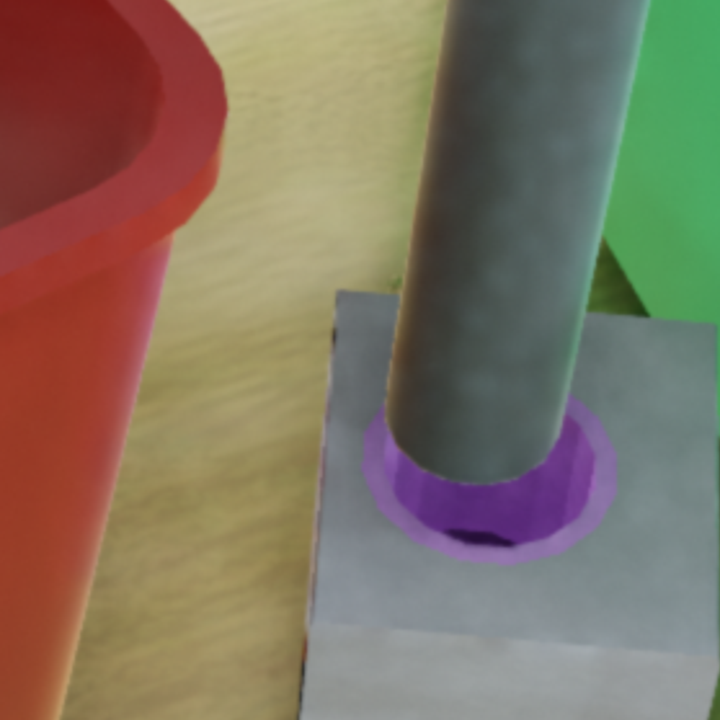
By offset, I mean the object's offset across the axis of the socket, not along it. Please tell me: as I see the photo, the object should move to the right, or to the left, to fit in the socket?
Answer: To the right
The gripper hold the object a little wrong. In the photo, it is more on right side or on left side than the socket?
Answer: Left side
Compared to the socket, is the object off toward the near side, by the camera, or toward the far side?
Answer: Toward the near side, 3.1 mm.
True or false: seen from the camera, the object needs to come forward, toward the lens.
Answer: False
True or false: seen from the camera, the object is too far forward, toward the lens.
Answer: True
